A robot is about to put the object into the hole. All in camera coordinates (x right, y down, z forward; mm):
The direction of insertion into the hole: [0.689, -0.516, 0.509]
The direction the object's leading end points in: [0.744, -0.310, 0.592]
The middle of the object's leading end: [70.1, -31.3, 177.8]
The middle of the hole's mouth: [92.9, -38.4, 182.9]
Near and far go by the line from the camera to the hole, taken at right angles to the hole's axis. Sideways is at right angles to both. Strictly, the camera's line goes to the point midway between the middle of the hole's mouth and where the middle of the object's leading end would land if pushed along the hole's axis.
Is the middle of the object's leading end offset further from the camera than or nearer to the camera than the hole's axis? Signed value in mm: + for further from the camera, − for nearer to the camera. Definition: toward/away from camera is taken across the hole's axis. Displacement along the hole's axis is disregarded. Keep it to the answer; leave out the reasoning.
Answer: +5.4

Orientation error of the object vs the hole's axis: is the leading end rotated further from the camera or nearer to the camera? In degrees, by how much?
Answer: further, 9°

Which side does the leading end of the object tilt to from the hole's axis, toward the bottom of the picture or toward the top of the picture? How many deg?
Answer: down, 10°

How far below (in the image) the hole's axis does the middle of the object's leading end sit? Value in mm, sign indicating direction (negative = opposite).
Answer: -9.1
